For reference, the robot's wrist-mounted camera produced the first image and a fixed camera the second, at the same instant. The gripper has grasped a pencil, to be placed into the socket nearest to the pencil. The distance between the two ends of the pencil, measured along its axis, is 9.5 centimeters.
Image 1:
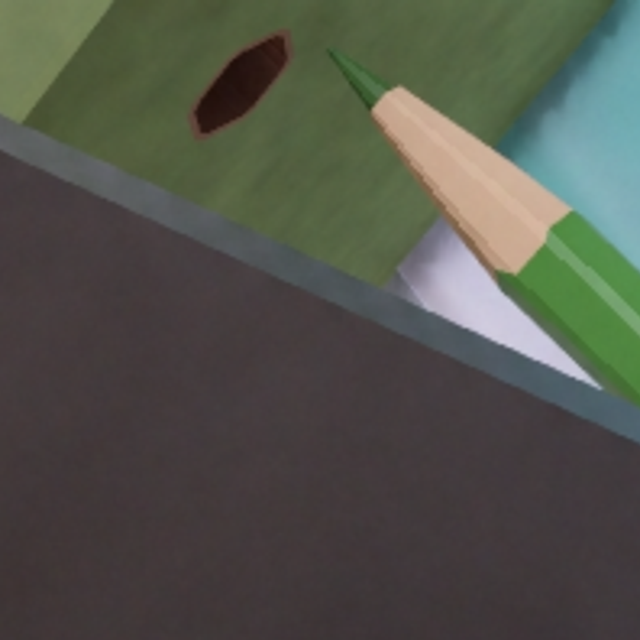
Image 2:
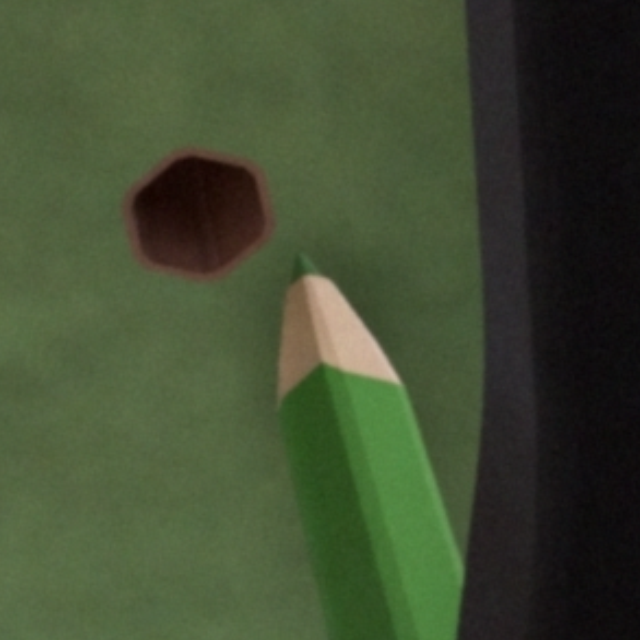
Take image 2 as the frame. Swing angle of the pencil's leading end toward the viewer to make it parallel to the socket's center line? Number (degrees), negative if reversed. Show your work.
Leading end at (299, 255)
30 mm back along its center line: (373, 524)
If it were straight, that would be at (373, 534)
The difference has a component of 9.0 px toward the viewer
At about 14.64 px/mm, that's 9.0 / 14.64 = 0.6 mm
Its rear end leans asin(0.6 / 30) = 1° that way, so its leading end points away from the viewer
Answer: 1

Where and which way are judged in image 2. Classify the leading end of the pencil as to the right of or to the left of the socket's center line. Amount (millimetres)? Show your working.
Leading end at (299, 255), socket at (198, 215)
Gap along the axis ≈ 3.3 mm
Pushed straight in, it lands at (292, 230)
Its miss has a component of 88.8 px to the right
Scale that way ≈ 15.45 px/mm
Offset = 88.8 / 15.45 = 5.7 mm
Answer: 5.7 mm right

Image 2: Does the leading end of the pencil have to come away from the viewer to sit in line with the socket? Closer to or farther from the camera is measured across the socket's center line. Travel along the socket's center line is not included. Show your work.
Image 2: leading end at (299, 255), socket at (198, 215)
Image 1: leading end at (329, 48), socket at (241, 85)
Let g be the gap along the axis, d the offset away from image 2's camera, and s the offset to the right in image 2
s ≈ 5.8 mm
In image 2 it looks 3.9 mm out along the axis: 0.5 g + 0.87 d - 0.03 s = 3.9
In image 1 it looks 2.4 mm out along the axis: 0.94 g + 0.23 d - 0.24 s = 2.4
Solving: g = 3.4 mm, d = 2.8 mm
Answer: no

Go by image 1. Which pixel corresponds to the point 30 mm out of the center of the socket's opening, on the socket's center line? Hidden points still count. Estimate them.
(559, 381)

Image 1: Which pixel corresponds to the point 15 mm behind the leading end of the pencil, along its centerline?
(488, 201)

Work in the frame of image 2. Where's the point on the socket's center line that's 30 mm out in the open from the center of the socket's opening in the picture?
(250, 480)

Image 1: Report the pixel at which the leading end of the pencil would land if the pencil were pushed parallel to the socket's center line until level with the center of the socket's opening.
(294, 15)

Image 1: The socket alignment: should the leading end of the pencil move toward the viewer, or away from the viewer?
away

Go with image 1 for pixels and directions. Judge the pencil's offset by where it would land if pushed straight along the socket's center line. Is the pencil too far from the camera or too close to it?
Too close to the camera, by 2.0 mm.
